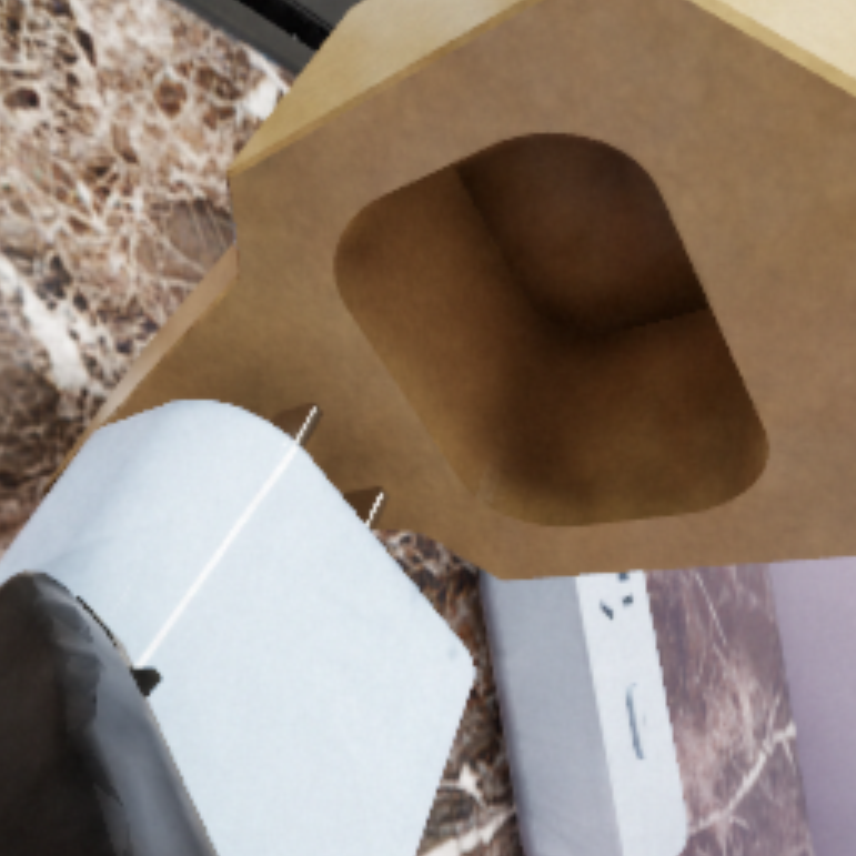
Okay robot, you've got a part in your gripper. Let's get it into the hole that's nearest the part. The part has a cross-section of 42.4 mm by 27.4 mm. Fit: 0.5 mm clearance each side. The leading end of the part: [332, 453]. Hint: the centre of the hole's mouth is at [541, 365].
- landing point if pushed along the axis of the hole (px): [353, 409]
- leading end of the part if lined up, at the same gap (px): [525, 415]
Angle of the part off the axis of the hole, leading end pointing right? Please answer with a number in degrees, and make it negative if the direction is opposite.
1.5
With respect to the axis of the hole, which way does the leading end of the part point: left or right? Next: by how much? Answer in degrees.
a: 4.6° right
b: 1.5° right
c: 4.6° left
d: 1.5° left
b
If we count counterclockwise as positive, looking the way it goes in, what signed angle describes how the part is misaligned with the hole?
2.8°
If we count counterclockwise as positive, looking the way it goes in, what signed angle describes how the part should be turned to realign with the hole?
-2.8°
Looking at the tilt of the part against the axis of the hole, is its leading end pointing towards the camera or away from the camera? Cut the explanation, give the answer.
towards
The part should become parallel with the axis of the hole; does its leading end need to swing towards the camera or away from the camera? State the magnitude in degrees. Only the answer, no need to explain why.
away, 1.7°
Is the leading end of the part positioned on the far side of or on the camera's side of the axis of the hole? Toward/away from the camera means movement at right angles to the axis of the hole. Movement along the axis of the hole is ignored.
far side
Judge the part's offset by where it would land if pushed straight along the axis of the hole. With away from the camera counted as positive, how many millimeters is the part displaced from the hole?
13.7 mm
